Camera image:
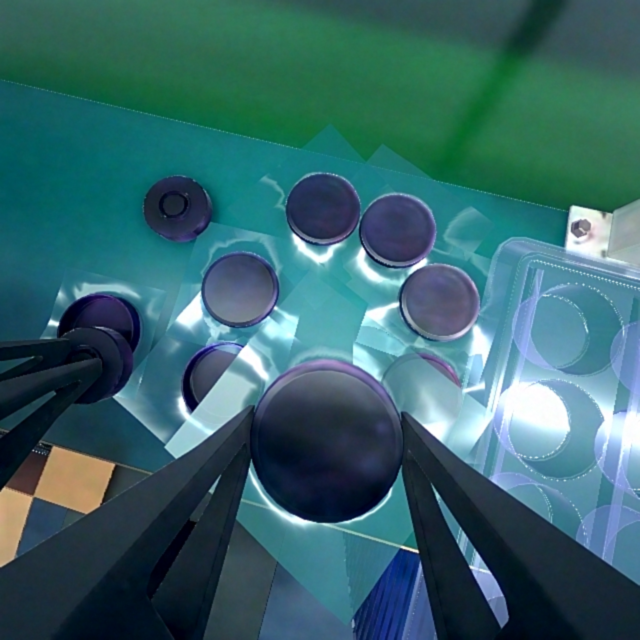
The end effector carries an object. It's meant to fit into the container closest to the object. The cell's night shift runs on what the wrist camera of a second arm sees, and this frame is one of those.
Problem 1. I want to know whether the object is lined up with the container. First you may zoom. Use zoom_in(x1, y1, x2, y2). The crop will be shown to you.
zoom_in(0, 190, 250, 440)
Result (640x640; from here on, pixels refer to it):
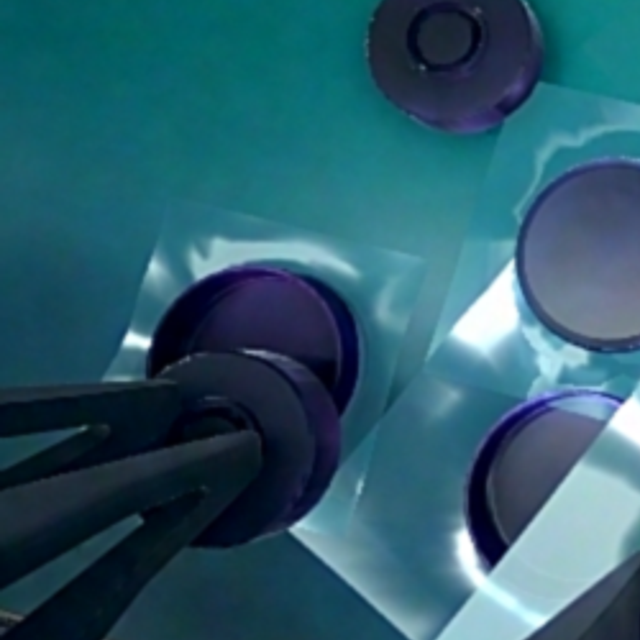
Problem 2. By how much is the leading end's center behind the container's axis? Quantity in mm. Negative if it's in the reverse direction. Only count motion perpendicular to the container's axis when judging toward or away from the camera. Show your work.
Leading end at (254, 444), container at (243, 362)
Gap along the axis ≈ 6.7 mm
Pushed straight in, it lands at (275, 442)
Its miss has a component of 37.6 px toward the viewer
Scale that way ≈ 3.2 px/mm
Offset = 37.6 / 3.2 = 11.8 mm
Answer: -11.8
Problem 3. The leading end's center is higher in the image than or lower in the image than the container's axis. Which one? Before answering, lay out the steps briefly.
Leading end at (254, 444), container at (243, 362)
Gap along the axis ≈ 6.7 mm
Pushed straight in, it lands at (275, 442)
Its miss has a component of 81.3 px toward the bottom of the picture
Scale that way ≈ 3.26 px/mm
Offset = 81.3 / 3.26 = 24.9 mm
Answer: Lower
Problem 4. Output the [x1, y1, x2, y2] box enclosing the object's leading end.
[163, 353, 345, 537]
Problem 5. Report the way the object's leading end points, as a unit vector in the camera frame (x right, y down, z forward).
[0.01, 0.08, 1.00]
